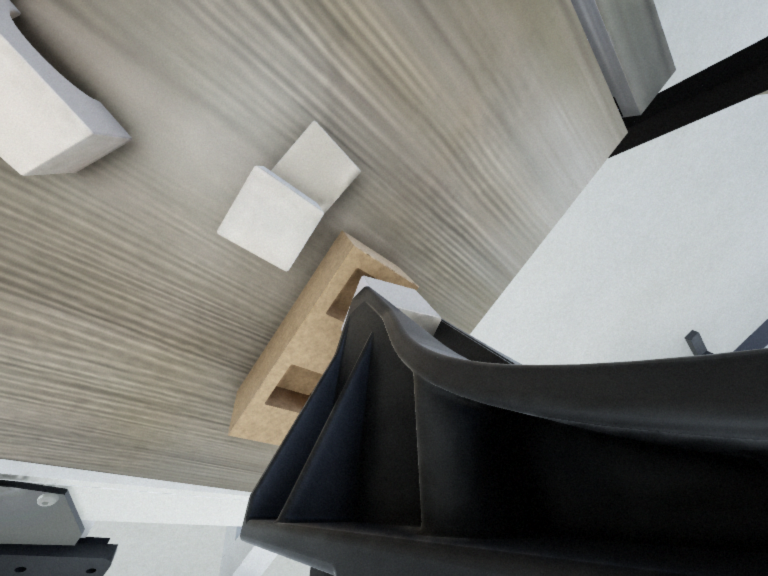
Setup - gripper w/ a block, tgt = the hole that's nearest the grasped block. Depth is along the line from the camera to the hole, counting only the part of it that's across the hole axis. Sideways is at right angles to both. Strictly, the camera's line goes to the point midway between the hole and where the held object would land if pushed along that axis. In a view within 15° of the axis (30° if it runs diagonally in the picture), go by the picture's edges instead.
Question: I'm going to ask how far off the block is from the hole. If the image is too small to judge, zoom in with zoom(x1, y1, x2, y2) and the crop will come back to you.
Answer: zoom(310, 240, 470, 400)
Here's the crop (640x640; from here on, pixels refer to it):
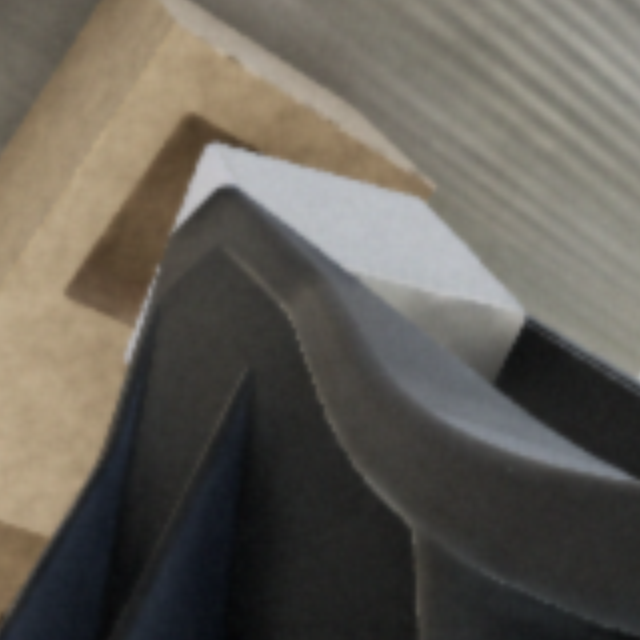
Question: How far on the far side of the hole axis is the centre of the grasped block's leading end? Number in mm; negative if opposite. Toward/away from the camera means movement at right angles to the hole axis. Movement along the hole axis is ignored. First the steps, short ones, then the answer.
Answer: Leading end at (275,278), hole at (215,251)
Gap along the axis ≈ 17.9 mm
Pushed straight in, it lands at (237,217)
Its miss has a component of 17.8 px to the near side
Scale that way ≈ 6.43 px/mm
Offset = 17.8 / 6.43 = 2.8 mm
Answer: -2.8
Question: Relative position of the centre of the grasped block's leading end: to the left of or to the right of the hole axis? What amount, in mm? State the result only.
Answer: right, 4.9 mm
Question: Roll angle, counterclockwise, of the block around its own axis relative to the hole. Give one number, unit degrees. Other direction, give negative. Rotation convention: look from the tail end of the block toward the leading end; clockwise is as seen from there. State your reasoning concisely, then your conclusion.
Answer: Across its leading end, its midline runs from (232,380) to (321,169)
Matched to the hole, that would run from (207,372) to (346,180)
So it's rolled about 14° counterclockwise
Answer: +14
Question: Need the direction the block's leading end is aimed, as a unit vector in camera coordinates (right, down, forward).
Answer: [-0.28, -0.39, 0.87]
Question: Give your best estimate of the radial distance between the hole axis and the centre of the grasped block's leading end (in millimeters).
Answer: 5.7 mm
